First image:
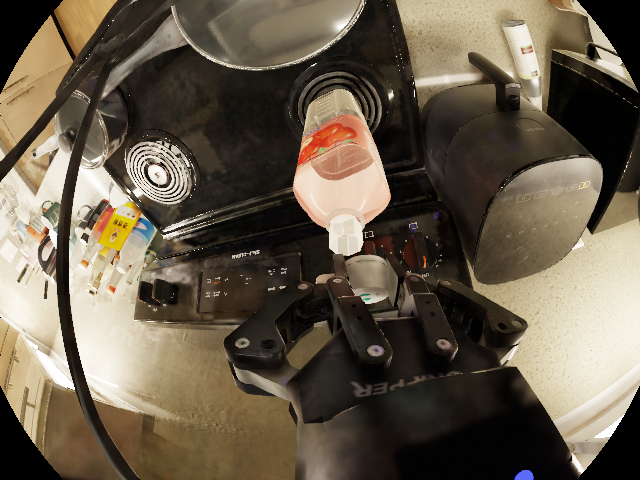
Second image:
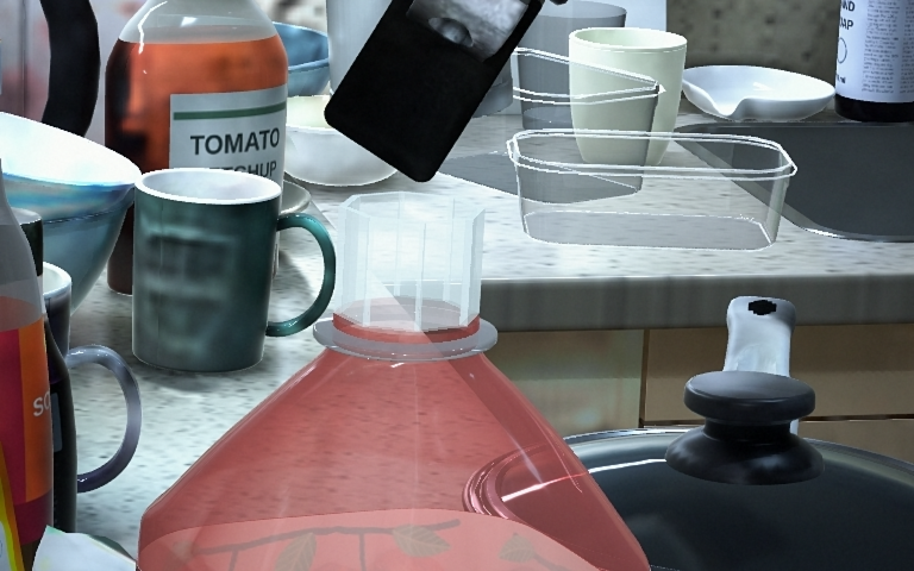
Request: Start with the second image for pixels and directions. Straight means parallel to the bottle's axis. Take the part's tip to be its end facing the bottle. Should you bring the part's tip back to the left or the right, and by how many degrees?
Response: The left, 6°

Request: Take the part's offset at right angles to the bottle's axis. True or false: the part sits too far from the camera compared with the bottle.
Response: False

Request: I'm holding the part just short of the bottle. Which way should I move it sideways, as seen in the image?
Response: Left.
